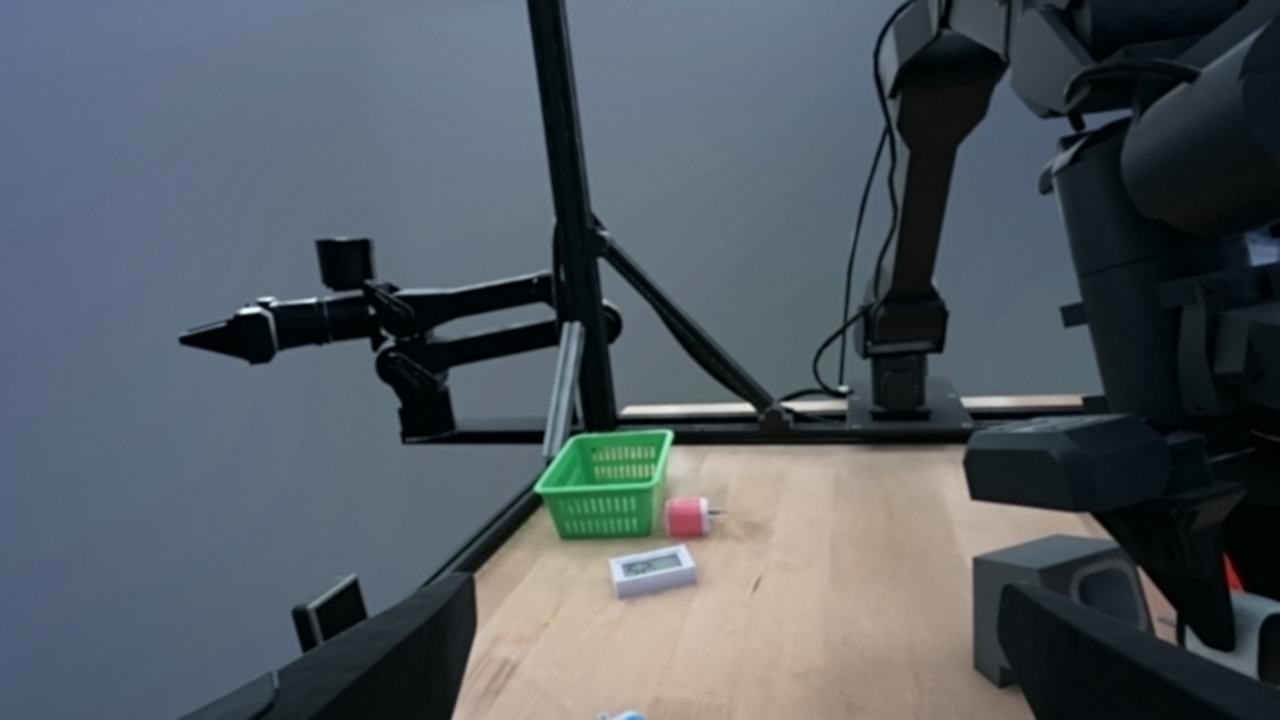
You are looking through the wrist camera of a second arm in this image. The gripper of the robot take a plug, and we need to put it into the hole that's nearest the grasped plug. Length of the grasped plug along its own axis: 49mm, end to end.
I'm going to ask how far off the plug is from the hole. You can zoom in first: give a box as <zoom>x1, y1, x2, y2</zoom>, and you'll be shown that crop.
<zoom>990, 410, 1280, 700</zoom>
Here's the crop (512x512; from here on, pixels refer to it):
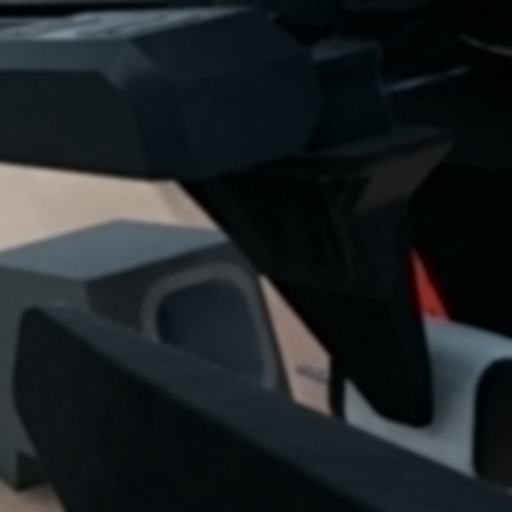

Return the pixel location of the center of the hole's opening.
(210, 343)

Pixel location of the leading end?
(302, 343)

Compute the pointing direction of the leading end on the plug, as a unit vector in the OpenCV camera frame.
[-0.23, 0.00, 0.97]

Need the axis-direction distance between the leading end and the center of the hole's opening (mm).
28.4

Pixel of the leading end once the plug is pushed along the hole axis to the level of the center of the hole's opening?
(204, 323)

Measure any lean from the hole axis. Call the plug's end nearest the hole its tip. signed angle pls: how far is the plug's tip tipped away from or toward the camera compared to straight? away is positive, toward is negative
-4.1°

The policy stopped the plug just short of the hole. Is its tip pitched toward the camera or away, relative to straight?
Its tip is pitched toward the camera.

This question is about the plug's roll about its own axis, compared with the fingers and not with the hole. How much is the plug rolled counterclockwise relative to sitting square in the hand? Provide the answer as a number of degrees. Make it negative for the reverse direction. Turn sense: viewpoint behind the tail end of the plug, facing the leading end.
-12.6

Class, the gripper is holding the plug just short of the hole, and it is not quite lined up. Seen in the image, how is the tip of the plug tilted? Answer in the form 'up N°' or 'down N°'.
up 8.7°

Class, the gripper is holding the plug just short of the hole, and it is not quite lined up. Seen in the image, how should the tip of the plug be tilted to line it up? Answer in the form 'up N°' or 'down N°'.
down 8.7°

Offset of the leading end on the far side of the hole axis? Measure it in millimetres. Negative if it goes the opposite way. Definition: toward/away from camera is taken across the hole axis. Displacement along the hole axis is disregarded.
-2.2

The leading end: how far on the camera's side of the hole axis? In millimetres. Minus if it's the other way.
2.2

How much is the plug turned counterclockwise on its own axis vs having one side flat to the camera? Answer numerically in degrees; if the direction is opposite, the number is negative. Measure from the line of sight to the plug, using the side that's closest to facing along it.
17.1

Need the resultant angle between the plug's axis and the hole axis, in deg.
9.6
